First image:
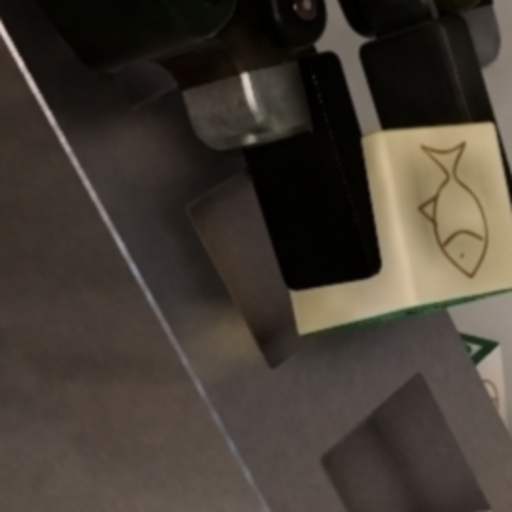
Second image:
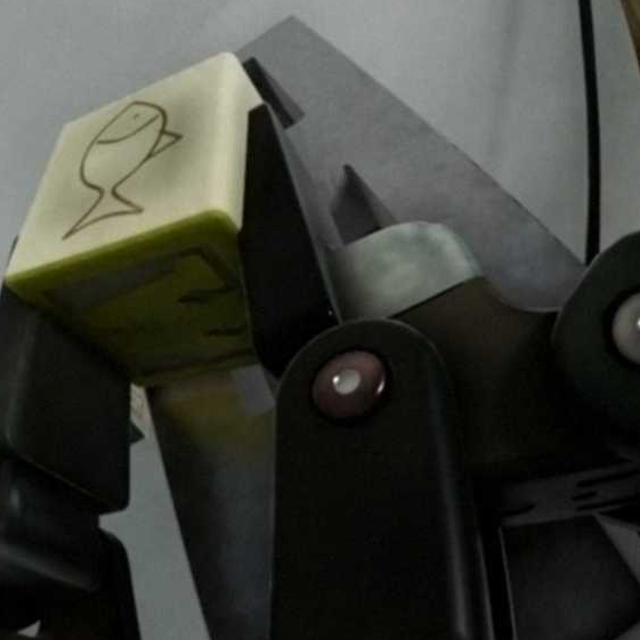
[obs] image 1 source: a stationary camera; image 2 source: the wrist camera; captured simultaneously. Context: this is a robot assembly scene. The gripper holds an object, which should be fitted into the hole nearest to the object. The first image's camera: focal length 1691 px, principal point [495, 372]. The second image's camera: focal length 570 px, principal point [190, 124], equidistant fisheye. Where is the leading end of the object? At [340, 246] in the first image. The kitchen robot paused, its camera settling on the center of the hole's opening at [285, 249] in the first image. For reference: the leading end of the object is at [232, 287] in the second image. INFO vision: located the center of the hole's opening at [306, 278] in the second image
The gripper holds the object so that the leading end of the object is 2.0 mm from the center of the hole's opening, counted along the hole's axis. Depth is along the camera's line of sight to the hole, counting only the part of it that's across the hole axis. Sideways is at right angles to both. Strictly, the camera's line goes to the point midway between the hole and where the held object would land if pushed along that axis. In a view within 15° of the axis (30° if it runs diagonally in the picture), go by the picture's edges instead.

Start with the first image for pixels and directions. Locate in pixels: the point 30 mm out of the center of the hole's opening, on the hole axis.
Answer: [401, 211]

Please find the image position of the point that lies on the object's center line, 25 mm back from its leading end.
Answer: [436, 218]

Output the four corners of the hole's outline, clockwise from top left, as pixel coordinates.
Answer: [181, 204], [299, 133], [379, 290], [271, 370]

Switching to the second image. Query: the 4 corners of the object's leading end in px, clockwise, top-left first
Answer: [161, 238], [316, 188], [331, 353], [137, 390]

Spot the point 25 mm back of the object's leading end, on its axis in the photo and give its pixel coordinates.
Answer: [142, 180]

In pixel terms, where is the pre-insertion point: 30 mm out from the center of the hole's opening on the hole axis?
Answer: [207, 141]

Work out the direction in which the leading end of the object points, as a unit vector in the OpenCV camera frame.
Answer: [0.50, 0.71, 0.50]

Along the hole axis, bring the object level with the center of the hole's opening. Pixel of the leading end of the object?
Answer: [237, 294]

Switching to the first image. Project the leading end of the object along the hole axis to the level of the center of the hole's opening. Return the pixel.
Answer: [333, 248]

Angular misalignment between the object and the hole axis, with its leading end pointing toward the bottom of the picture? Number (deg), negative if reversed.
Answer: -1

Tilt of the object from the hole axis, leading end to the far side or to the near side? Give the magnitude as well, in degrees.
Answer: far side, 1°

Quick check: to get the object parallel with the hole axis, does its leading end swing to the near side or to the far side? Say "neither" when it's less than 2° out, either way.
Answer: neither

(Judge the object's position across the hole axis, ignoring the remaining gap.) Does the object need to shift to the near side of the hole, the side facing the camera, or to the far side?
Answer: near

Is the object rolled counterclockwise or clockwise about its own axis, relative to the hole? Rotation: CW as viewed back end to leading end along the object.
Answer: clockwise

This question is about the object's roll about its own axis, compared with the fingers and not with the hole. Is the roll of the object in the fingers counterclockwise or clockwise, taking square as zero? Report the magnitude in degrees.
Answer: clockwise, 11°

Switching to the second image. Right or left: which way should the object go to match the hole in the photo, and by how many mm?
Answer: Right, 9.5 mm

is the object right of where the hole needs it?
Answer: no

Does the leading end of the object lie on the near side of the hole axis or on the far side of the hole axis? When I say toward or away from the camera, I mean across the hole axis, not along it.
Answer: far side

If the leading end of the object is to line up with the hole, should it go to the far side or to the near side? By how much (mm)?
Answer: near side, 6.4 mm
